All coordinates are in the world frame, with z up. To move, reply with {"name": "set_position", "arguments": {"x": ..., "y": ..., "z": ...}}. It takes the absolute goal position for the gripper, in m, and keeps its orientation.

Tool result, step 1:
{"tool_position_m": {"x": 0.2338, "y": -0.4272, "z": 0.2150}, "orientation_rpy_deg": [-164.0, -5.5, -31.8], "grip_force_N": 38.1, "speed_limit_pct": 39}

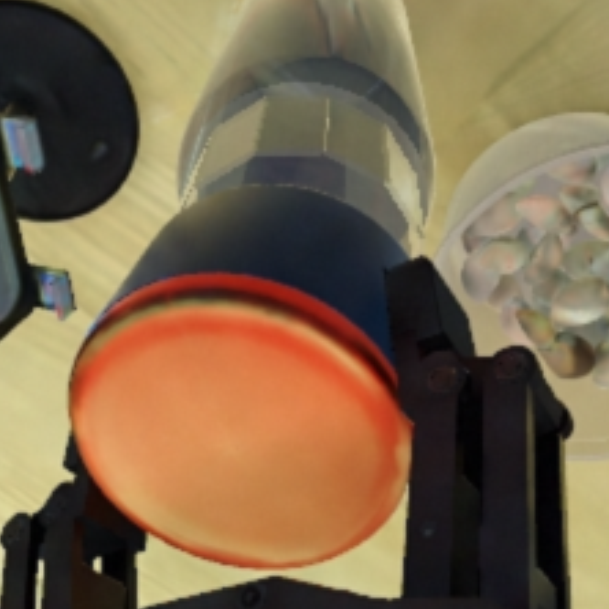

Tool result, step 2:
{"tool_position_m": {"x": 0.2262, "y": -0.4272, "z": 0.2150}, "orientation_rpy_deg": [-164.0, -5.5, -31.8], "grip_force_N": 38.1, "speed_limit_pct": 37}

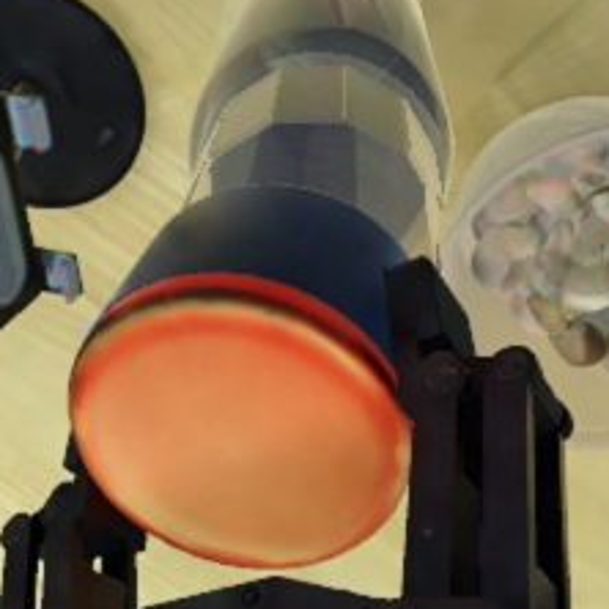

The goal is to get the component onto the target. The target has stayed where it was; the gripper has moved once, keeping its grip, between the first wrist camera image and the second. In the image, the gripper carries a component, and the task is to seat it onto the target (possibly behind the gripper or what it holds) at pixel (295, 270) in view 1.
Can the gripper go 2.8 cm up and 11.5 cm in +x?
{"name": "set_position", "arguments": {"x": 0.3412, "y": -0.4272, "z": 0.2430}}
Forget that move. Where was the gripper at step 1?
{"x": 0.2338, "y": -0.4272, "z": 0.2150}
